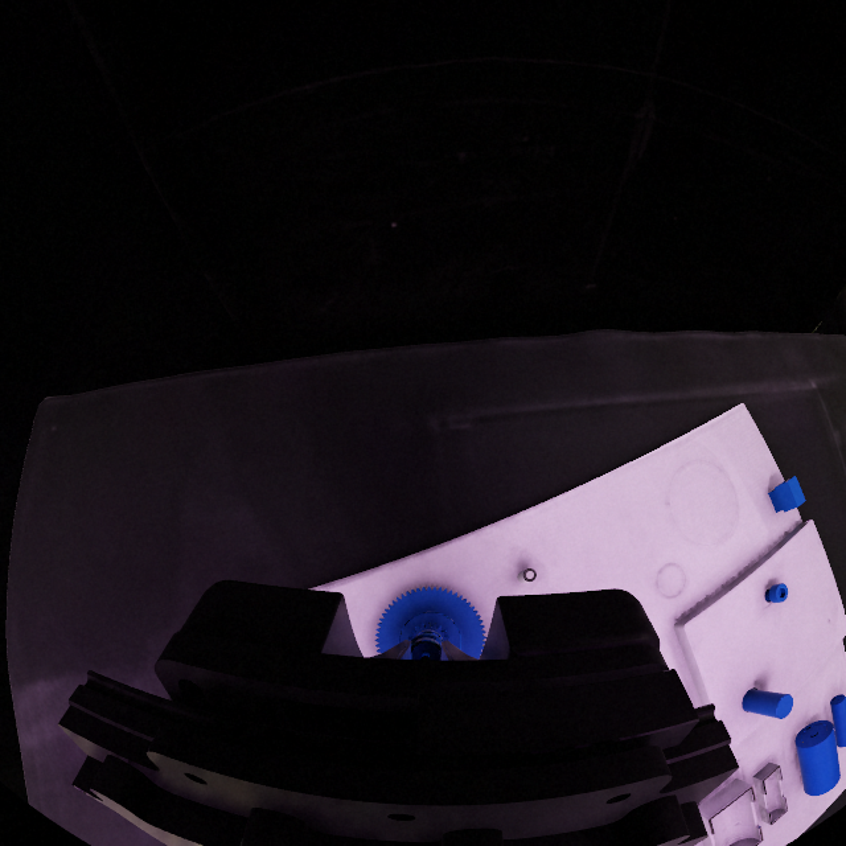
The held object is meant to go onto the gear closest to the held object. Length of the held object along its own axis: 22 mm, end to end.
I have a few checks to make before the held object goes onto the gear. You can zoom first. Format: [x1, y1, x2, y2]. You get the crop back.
[370, 550, 510, 690]
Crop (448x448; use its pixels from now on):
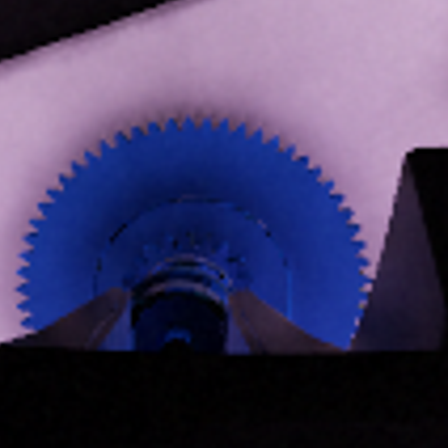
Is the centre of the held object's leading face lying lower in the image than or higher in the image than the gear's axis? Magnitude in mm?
higher, 2 mm
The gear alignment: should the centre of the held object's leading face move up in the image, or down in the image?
down
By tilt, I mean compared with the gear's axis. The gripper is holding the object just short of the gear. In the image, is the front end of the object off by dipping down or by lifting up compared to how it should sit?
up
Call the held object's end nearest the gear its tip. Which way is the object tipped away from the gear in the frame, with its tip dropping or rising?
rising
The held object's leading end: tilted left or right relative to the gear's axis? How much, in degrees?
left, 1°
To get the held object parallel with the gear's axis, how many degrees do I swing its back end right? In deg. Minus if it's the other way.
-1
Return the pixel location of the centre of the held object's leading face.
[180, 318]
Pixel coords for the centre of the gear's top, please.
[185, 307]
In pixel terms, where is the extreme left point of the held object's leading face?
[123, 318]
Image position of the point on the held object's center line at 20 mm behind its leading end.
[177, 350]
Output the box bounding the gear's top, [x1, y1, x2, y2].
[135, 259, 235, 355]
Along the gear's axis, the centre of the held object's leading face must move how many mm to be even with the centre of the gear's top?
Hard to tell when looking along the axis: roughly 16 to 38 mm. A look from the side would settle it.
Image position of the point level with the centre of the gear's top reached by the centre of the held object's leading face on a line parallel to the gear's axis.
[186, 294]
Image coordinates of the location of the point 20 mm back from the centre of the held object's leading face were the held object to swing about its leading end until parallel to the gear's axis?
[175, 338]
